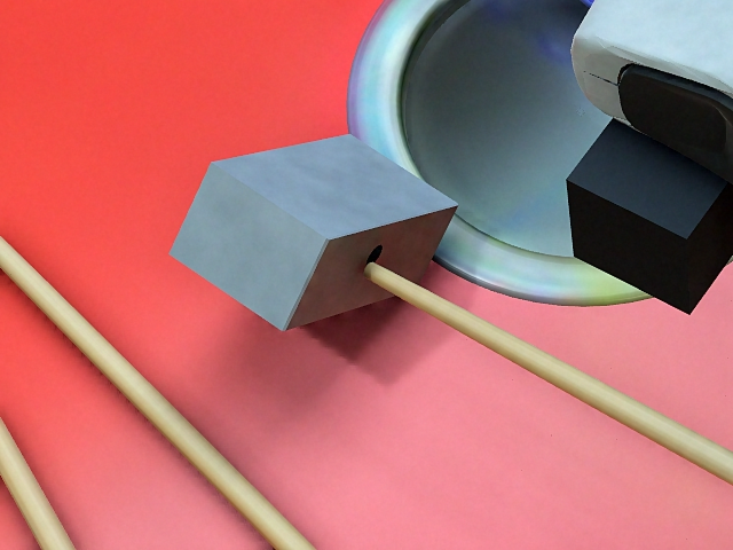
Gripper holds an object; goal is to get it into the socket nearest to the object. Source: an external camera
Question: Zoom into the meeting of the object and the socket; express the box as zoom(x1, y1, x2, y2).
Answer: zoom(320, 180, 500, 360)
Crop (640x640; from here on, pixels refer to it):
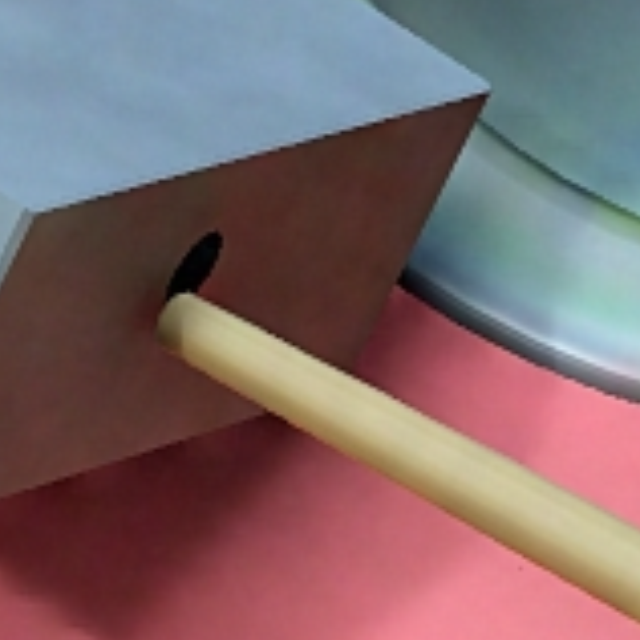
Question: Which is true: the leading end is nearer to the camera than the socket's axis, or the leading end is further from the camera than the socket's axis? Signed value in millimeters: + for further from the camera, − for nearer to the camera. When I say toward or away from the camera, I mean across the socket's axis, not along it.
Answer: -5.6
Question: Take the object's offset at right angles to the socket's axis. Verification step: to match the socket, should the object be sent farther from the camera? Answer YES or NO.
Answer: YES
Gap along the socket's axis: 2.2 mm
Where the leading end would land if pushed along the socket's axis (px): (142, 299)
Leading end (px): (168, 316)
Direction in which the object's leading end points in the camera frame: [-0.82, -0.45, 0.36]
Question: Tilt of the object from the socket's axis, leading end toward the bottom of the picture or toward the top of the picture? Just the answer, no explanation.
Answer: Down
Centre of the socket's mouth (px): (193, 270)
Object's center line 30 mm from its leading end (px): (530, 515)
